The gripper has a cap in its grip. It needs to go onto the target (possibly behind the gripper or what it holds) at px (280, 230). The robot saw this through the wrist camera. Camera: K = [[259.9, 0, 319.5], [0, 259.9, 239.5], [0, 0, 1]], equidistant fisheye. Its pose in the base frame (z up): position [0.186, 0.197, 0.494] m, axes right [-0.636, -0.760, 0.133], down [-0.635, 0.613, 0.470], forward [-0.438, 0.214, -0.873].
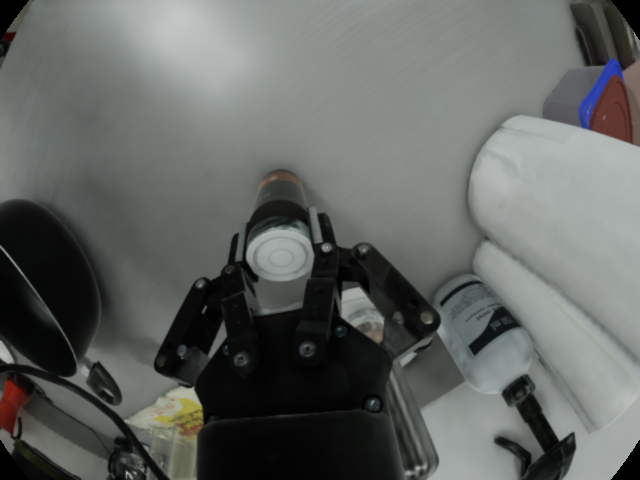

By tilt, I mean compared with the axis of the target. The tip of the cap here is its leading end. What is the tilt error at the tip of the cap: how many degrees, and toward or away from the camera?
13° toward the camera
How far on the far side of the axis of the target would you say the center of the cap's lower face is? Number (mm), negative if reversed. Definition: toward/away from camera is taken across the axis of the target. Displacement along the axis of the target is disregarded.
4.8
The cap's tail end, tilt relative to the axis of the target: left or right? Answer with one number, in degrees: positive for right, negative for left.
2
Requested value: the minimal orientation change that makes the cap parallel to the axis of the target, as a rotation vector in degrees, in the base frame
[8, 11, 0]
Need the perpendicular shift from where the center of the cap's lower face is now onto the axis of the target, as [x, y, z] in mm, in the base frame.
[3.5, -3.2, 0.0]
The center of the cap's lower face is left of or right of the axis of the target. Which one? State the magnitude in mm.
Right, 0.2 mm
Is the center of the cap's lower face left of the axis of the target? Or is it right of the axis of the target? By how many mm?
Right, 0.2 mm
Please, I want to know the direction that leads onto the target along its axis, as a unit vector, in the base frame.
[0.00, 0.00, -1.00]
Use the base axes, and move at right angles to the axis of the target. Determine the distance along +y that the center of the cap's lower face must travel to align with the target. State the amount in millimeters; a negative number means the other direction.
-3.2
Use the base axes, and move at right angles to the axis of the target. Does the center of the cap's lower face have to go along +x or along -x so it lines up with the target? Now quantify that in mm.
+x, 3.5 mm
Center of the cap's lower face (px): (280, 243)
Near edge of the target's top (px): (280, 199)
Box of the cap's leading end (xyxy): [247, 216, 313, 266]
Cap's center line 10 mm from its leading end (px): (281, 255)
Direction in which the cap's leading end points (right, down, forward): [-0.15, -0.66, 0.74]
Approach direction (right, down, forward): [-0.13, -0.47, 0.87]
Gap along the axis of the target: 8.1 mm
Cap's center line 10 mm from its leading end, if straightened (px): (280, 251)
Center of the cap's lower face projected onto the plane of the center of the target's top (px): (280, 237)
